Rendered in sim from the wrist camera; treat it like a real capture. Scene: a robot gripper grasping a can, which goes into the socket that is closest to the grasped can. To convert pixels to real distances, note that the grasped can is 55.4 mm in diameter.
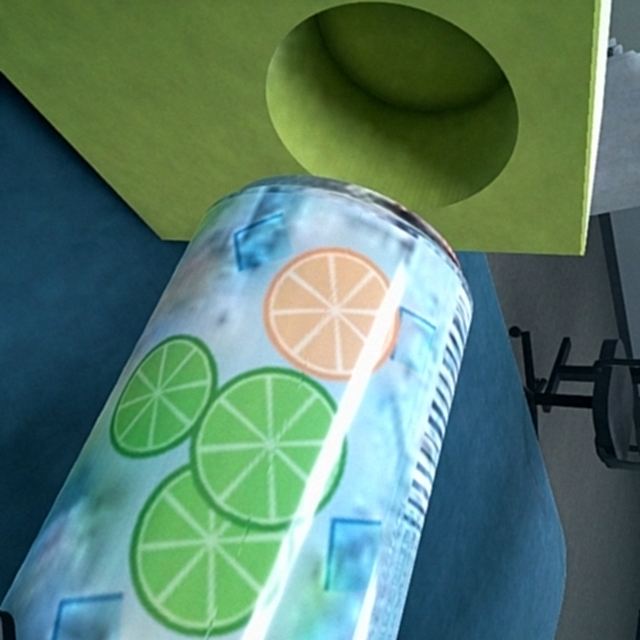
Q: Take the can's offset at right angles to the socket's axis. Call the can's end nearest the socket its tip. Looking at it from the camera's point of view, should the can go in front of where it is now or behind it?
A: front
